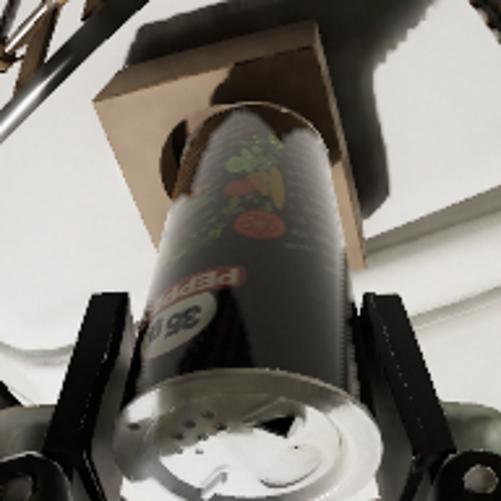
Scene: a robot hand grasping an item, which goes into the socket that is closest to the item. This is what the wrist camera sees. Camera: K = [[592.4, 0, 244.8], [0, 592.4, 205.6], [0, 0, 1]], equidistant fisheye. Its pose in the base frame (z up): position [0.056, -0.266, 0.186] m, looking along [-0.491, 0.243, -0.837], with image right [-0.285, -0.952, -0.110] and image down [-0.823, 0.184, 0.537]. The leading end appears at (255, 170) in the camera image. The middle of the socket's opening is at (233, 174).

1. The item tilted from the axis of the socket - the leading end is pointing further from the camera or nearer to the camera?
further
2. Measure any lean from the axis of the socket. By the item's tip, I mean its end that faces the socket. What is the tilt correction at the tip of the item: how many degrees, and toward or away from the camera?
3° toward the camera
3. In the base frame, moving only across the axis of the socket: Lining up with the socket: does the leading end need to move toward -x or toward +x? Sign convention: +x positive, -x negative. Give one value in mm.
-5.6
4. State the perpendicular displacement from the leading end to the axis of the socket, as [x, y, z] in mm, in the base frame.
[-5.6, 9.6, 0.0]
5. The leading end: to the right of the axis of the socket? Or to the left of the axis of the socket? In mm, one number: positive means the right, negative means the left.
+5.9
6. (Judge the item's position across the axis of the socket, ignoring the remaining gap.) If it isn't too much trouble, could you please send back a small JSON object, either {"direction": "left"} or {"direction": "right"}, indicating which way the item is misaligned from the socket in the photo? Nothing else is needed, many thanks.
{"direction": "right"}
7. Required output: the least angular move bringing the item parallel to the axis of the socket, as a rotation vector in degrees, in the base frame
[-5, 0, 0]
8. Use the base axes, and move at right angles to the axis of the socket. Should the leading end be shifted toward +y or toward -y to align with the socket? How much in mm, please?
+y, 9.6 mm
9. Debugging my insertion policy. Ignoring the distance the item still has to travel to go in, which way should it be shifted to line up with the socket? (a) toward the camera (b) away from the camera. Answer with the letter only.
b
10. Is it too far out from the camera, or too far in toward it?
Too far in toward the camera, 9.4 mm.
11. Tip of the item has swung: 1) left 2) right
1
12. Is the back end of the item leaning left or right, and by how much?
Right, 4°
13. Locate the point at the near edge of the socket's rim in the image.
(247, 106)
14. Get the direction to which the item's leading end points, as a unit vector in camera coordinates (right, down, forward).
[0.03, -0.51, 0.86]
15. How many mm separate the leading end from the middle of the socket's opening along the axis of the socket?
11.7 mm
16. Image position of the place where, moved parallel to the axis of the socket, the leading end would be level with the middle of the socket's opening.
(259, 150)
